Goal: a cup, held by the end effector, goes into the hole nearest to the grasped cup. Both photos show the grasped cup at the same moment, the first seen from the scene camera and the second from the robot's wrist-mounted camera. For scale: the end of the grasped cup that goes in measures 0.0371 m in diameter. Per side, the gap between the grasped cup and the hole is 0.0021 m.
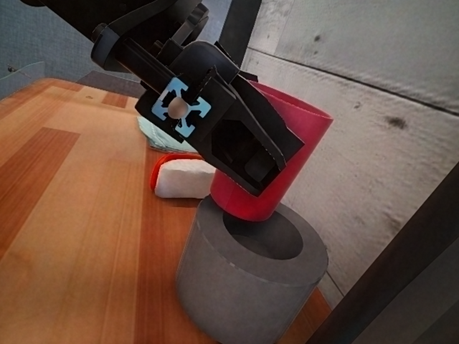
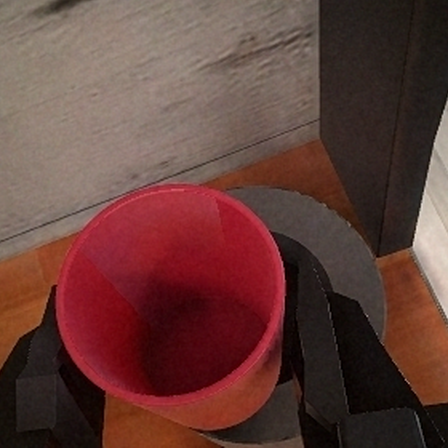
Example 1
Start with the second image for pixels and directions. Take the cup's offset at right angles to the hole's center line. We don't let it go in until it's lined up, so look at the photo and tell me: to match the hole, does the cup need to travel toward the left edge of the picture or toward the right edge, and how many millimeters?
Toward the right edge, 9.8 mm
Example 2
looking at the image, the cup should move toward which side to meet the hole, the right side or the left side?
the right side
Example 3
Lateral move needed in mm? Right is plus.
9.8 mm
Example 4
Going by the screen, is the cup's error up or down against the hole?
The error is down on the screen.
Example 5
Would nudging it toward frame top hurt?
No
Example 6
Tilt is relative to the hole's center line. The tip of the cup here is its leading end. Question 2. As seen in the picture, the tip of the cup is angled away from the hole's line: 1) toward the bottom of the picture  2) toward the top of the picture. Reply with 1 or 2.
1
